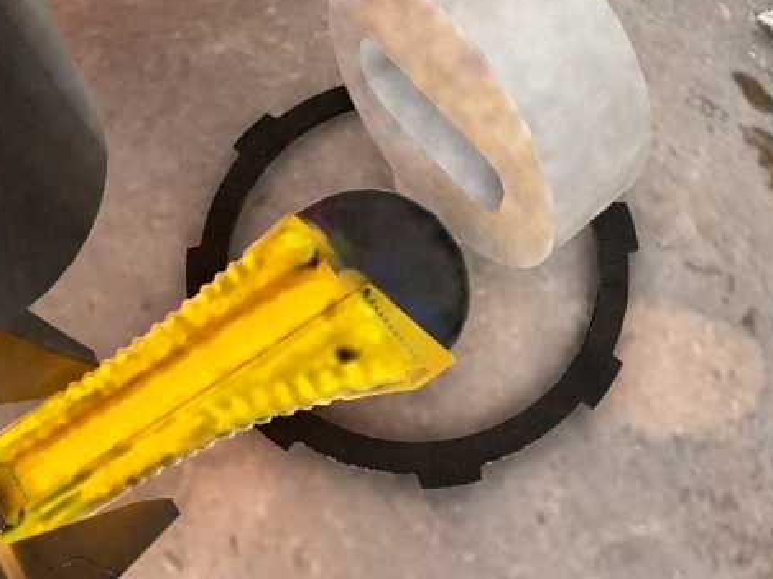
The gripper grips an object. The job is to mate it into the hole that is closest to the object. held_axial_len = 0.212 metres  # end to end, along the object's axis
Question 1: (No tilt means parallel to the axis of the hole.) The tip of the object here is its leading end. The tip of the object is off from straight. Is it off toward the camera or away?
toward

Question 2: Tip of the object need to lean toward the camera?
No

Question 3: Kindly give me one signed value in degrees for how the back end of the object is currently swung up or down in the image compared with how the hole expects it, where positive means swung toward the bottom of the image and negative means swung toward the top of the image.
-2°

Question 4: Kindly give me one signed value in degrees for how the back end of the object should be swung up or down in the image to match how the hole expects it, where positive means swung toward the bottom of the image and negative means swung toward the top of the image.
+2°

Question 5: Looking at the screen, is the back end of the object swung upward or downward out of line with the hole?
upward

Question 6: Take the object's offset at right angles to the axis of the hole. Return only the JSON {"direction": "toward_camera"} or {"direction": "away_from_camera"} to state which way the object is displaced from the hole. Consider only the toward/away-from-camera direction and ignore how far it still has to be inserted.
{"direction": "away_from_camera"}

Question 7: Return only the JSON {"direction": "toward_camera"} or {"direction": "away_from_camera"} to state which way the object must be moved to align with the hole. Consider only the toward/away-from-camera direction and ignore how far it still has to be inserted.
{"direction": "toward_camera"}

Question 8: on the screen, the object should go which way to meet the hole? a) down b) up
b

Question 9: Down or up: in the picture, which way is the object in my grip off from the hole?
down

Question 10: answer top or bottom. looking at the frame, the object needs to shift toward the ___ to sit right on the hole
top
